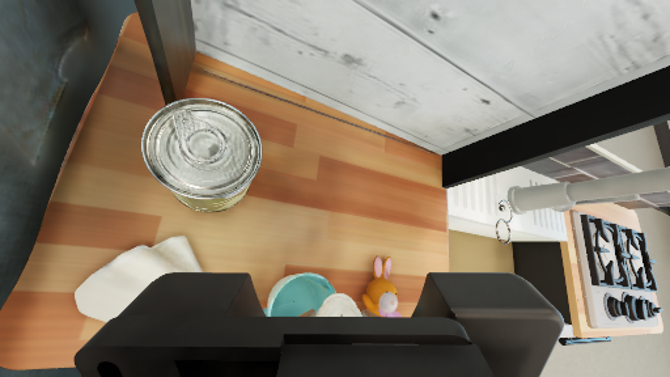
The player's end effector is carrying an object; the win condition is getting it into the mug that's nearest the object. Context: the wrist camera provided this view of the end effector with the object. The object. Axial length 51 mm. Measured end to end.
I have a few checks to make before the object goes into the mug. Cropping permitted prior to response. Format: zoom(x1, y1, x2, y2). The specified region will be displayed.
zoom(240, 207, 410, 377)
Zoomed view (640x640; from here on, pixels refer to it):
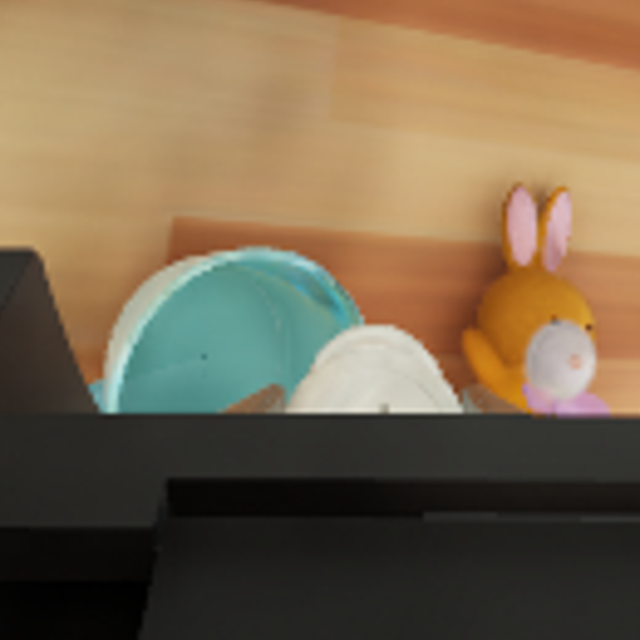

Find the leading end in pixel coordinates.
(373,402)

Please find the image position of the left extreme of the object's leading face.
(302,406)

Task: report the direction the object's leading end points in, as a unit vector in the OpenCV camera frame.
[0.02, 0.34, 0.94]

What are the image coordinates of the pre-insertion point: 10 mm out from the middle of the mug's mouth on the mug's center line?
(265,408)

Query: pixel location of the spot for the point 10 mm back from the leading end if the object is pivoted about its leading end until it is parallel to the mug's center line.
(396,416)

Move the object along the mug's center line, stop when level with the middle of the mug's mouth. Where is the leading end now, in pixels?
(345,384)

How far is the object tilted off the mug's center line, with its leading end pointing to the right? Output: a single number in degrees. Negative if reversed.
25

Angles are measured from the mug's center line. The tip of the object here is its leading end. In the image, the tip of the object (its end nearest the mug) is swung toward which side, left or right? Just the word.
right

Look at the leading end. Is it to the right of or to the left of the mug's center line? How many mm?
21.8 mm right

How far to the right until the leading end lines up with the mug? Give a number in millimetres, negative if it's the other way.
-21.8
